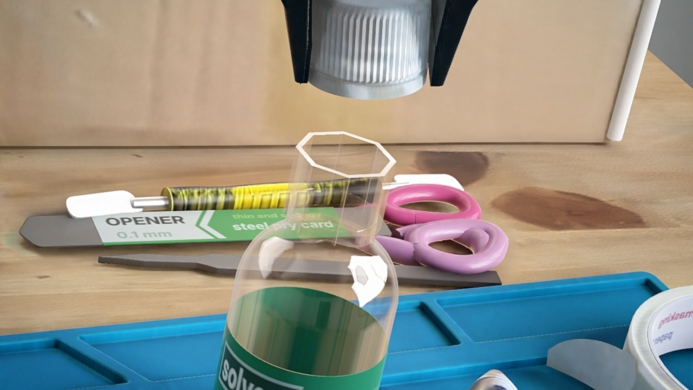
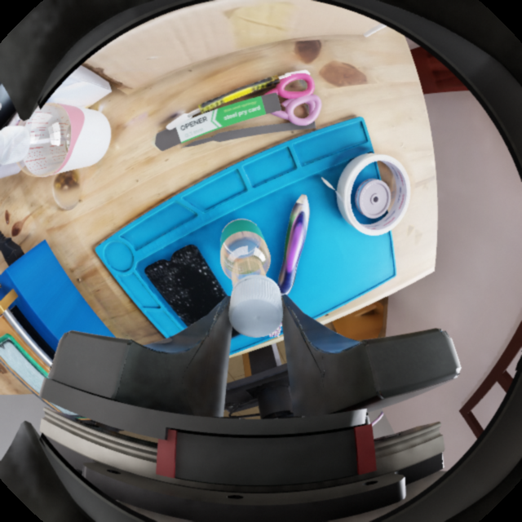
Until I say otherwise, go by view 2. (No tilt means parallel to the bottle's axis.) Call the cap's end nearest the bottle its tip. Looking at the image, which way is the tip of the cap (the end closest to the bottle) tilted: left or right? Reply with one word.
right
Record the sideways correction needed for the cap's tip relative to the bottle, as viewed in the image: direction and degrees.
Left, 8°
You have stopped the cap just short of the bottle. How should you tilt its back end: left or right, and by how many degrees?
Right, 8°
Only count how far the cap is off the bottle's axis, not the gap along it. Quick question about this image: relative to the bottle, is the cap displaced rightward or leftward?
It's displaced rightward.
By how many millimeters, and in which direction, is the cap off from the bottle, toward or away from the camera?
4.7 mm toward the camera
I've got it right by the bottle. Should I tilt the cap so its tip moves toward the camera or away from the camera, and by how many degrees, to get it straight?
Tip toward the camera, 3°
